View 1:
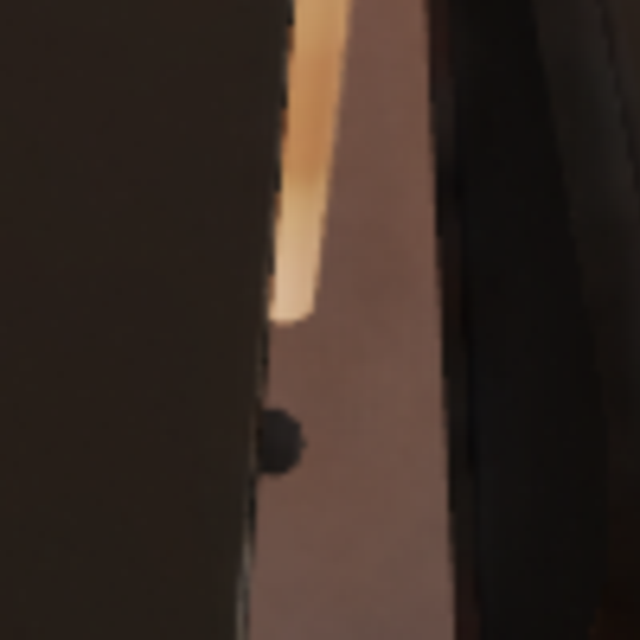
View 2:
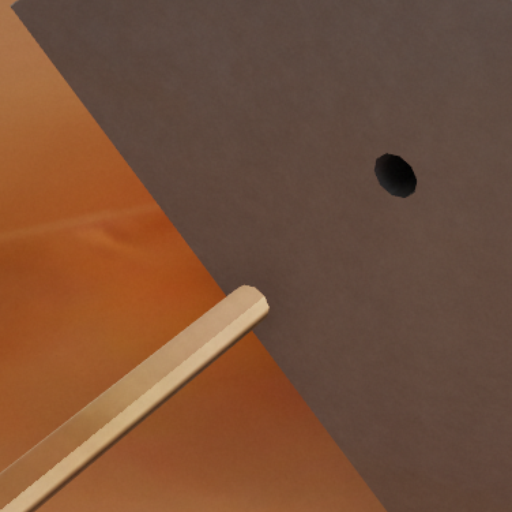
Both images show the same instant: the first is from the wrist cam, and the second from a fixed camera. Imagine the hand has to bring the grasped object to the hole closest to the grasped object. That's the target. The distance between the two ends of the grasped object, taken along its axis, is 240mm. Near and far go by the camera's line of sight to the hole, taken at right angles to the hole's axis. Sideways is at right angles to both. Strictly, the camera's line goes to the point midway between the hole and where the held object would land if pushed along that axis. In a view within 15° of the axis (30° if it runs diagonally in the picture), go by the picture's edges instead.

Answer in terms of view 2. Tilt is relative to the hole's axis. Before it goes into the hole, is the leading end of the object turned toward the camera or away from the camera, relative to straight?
away

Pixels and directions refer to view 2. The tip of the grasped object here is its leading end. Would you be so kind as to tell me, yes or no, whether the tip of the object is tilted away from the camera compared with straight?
Yes

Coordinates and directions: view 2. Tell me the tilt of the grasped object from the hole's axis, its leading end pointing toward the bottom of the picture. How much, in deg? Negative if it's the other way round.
+2

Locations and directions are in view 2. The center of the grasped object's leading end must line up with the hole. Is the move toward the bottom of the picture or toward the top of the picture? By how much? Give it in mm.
0 mm
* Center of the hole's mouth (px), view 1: [268, 441]
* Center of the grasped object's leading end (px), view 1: [287, 293]
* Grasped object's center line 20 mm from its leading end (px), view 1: [297, 176]
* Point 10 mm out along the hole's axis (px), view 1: [275, 387]
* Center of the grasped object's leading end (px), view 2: [251, 303]
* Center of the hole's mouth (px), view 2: [395, 175]
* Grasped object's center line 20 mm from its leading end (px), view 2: [118, 410]
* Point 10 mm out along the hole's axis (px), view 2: [340, 223]
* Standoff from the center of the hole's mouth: 25 mm
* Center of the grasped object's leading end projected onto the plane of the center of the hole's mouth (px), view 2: [395, 178]
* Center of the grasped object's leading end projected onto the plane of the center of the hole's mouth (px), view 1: [269, 436]

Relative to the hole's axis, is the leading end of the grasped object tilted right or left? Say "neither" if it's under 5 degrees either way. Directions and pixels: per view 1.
neither

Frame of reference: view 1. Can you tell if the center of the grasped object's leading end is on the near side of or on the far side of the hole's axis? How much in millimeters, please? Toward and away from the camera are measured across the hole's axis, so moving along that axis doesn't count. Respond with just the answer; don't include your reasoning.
0 mm

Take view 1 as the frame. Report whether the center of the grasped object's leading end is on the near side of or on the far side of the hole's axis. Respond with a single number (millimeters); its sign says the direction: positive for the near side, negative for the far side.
0
